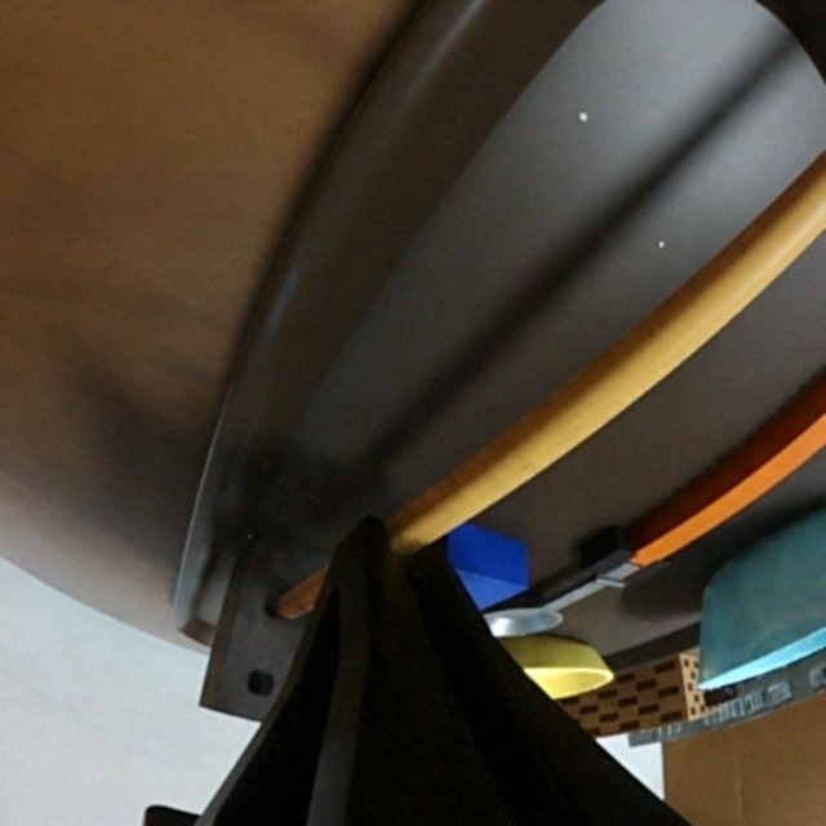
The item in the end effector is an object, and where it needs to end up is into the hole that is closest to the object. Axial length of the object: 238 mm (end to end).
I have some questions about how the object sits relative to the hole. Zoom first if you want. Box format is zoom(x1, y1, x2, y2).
zoom(210, 550, 340, 680)
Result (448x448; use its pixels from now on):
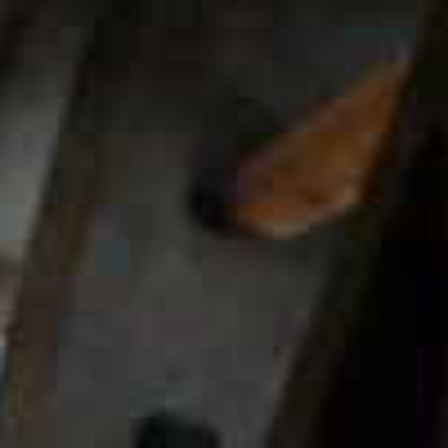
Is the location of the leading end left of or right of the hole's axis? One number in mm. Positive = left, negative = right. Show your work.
Leading end at (266, 200), hole at (229, 196)
Gap along the axis ≈ 0.7 mm
Pushed straight in, it lands at (264, 201)
Its miss has a component of 35.5 px right
Scale that way ≈ 10.45 px/mm
Offset = 35.5 / 10.45 = 3.4 mm
Answer: -3.4
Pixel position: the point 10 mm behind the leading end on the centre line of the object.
(303, 177)
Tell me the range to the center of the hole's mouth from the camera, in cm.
14.1 cm
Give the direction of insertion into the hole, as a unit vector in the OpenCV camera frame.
[-0.56, 0.56, 0.61]
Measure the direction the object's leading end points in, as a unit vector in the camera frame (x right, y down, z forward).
[-0.56, 0.57, 0.60]
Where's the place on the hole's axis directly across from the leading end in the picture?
(231, 195)
